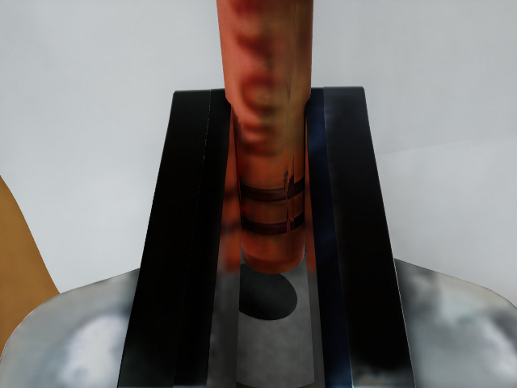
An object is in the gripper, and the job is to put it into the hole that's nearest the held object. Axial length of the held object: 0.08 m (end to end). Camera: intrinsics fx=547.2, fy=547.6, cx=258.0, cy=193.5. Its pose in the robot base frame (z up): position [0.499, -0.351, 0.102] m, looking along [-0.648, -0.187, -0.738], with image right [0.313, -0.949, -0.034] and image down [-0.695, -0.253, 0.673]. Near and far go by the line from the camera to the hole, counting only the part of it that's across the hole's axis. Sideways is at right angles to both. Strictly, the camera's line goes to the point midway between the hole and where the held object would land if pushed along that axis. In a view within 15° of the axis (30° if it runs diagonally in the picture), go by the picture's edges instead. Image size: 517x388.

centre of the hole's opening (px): [259, 290]
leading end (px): [273, 256]
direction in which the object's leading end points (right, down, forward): [0.04, 0.71, 0.70]
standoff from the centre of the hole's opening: 6.4 mm
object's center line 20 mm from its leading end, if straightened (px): [323, 162]
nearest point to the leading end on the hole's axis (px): [272, 266]
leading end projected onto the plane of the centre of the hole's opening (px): [260, 280]

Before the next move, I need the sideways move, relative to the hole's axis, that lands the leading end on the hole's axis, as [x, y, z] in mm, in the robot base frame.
[0.0, 0.1, 2.1]

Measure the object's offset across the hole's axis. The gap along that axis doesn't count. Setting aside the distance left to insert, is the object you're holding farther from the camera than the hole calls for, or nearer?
Farther

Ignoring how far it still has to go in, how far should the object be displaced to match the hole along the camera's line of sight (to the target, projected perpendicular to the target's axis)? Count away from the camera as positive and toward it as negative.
-2.0 mm

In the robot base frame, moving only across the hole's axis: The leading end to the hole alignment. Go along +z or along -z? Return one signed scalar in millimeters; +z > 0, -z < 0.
+2.1

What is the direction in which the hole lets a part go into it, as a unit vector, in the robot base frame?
[-1.00, 0.00, 0.00]

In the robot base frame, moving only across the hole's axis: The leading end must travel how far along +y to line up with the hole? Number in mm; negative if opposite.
+0.1

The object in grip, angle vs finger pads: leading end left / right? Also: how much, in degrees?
0.2° right

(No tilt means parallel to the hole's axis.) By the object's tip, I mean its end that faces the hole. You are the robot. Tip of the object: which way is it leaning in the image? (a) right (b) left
a

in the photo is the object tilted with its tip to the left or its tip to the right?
right

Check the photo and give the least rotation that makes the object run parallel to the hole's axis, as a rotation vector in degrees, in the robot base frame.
[0, 2, -21]

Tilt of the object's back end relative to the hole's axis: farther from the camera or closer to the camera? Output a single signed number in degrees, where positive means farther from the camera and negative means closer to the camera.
-9.5
